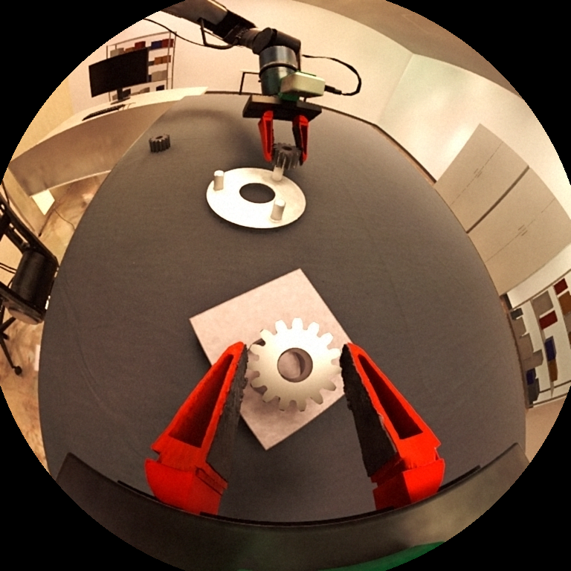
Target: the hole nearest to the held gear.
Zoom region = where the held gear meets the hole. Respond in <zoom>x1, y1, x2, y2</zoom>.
<zoom>190, 320, 320, 450</zoom>
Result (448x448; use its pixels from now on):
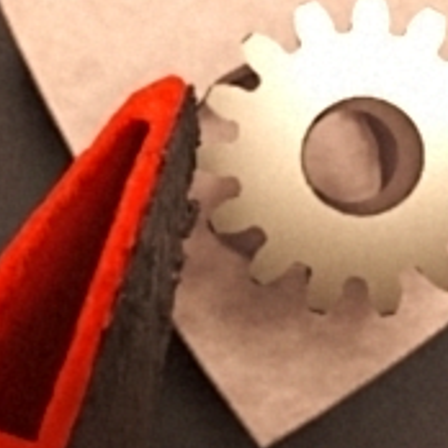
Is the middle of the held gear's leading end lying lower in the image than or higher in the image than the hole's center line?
Lower
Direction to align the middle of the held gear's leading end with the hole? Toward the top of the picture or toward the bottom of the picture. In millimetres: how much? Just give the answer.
3.0 mm up
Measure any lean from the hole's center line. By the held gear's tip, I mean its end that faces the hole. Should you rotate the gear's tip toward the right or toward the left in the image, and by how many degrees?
Toward the left, 11.4°
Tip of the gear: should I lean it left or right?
Left.
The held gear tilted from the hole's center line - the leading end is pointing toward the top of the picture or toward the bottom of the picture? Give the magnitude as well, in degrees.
7.1° up
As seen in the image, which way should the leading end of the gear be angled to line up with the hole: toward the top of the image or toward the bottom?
bottom
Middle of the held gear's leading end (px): x=351, y=155
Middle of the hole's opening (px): x=295, y=159
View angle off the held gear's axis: 3.4°
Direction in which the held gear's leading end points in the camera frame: [-0.03, 0.37, 0.93]
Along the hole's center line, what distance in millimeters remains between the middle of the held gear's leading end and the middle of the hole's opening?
Unclear from nearly end-on: probably 28 to 44 mm. A side view would settle it.
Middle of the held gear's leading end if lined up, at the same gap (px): x=333, y=136
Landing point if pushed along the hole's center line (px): x=309, y=174
